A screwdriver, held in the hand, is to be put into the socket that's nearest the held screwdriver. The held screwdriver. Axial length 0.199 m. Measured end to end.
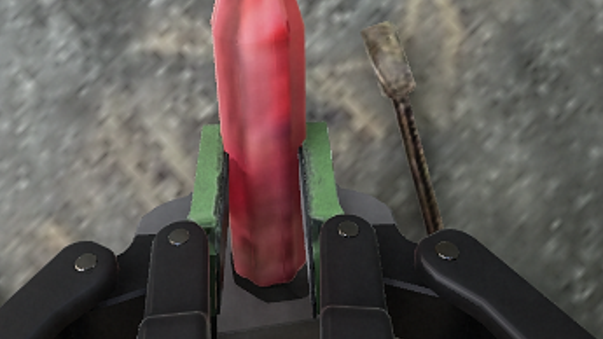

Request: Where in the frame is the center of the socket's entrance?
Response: (276, 261)
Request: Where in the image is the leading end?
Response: (269, 259)
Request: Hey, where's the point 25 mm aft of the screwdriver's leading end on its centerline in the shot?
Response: (265, 196)
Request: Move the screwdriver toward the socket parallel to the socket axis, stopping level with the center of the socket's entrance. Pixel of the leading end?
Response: (269, 263)
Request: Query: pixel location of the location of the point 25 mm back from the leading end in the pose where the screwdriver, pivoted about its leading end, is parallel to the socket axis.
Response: (271, 197)
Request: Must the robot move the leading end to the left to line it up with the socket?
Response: No
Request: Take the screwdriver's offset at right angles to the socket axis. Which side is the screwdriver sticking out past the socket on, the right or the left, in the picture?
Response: left
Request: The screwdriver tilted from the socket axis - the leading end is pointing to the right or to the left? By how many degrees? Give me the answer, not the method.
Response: 4 degrees right
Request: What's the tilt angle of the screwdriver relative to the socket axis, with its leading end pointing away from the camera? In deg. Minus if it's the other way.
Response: -1
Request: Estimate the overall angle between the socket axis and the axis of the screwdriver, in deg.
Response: 4
